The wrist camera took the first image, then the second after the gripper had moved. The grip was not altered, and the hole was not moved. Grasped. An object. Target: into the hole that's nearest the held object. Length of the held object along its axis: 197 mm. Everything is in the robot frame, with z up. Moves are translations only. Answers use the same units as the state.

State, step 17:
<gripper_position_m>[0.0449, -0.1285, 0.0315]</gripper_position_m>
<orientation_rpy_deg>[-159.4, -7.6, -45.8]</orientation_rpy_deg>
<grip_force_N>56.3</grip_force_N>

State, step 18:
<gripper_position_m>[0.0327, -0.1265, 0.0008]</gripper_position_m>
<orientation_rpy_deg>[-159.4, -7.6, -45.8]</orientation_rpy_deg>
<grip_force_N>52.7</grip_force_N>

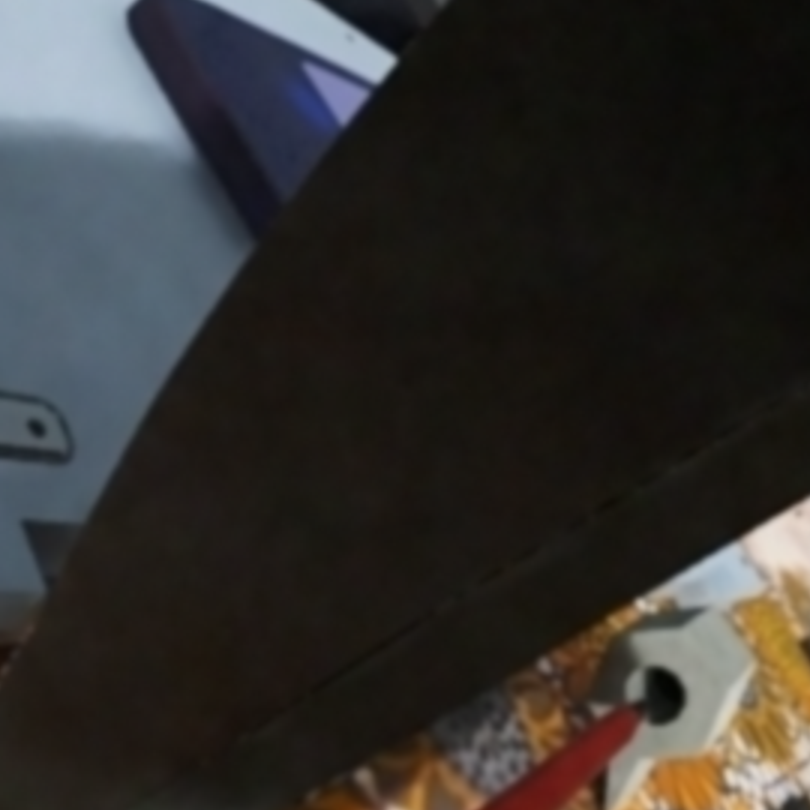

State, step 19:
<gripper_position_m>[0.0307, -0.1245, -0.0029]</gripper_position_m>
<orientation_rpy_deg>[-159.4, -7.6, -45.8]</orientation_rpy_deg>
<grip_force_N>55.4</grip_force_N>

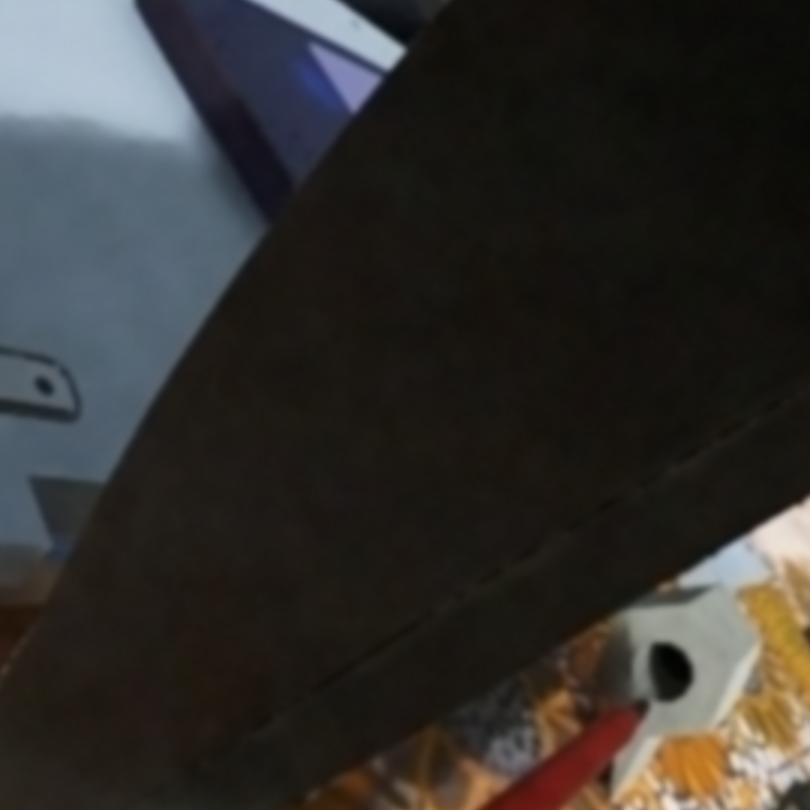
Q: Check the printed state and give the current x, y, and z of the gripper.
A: [0.0307, -0.1245, -0.0029]

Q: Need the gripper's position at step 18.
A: [0.0327, -0.1265, 0.0008]
